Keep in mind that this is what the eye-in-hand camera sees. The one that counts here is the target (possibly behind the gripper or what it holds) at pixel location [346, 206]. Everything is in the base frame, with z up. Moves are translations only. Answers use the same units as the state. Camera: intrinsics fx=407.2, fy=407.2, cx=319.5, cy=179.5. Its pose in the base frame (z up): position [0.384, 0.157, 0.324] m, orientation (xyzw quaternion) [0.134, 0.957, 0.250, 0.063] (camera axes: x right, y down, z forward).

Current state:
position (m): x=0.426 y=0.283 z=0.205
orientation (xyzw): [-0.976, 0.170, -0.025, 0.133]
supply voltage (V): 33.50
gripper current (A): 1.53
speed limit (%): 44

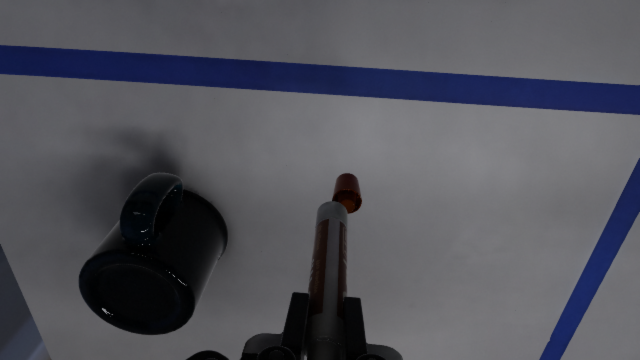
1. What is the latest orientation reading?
[-0.976, 0.170, -0.025, 0.133]
